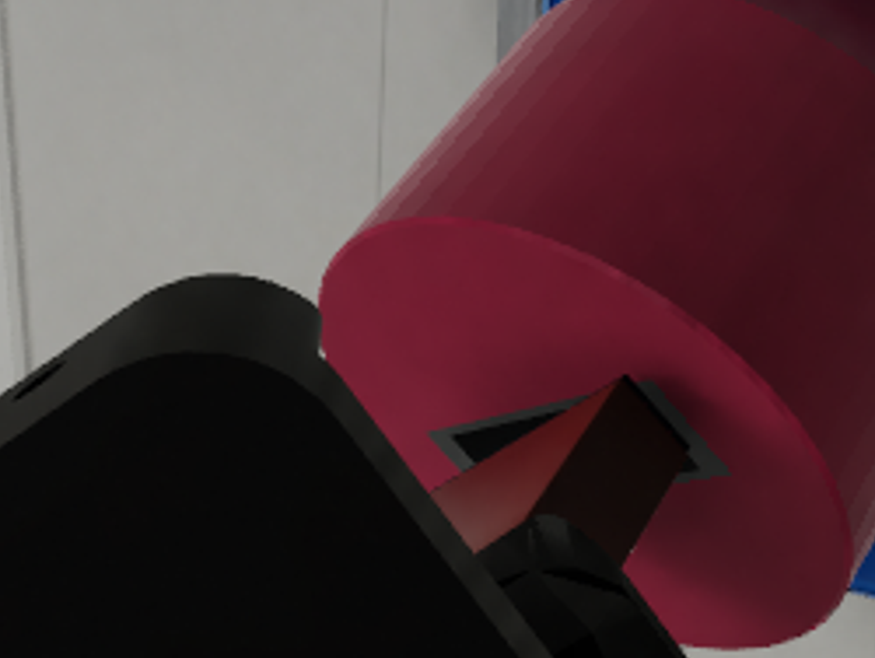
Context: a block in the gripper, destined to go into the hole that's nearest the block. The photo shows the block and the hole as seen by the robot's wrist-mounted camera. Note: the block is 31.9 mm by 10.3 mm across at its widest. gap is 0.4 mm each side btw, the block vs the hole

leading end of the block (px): (555, 469)
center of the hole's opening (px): (569, 451)
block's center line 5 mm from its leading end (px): (535, 498)
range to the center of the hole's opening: 20.6 cm
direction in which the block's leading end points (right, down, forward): [0.38, -0.49, 0.79]
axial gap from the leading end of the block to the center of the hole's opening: 6.9 mm
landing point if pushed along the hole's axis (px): (588, 421)
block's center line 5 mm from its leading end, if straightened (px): (530, 505)

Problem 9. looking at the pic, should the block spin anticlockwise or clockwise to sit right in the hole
clockwise

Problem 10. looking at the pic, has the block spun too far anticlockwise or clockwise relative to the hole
anticlockwise

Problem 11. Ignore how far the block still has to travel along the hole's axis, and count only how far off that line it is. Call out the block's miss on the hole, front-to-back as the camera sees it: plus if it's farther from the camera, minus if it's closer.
-7.5 mm

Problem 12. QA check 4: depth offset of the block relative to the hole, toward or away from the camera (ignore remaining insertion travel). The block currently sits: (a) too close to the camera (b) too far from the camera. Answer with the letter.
a

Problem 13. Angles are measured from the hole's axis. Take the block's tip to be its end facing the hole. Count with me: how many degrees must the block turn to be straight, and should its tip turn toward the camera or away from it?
15.5 degrees, toward the camera.

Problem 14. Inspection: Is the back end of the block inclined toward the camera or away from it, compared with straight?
The back end is inclined 15.5° toward the camera.

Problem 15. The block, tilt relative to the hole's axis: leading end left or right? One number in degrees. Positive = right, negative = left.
0.0
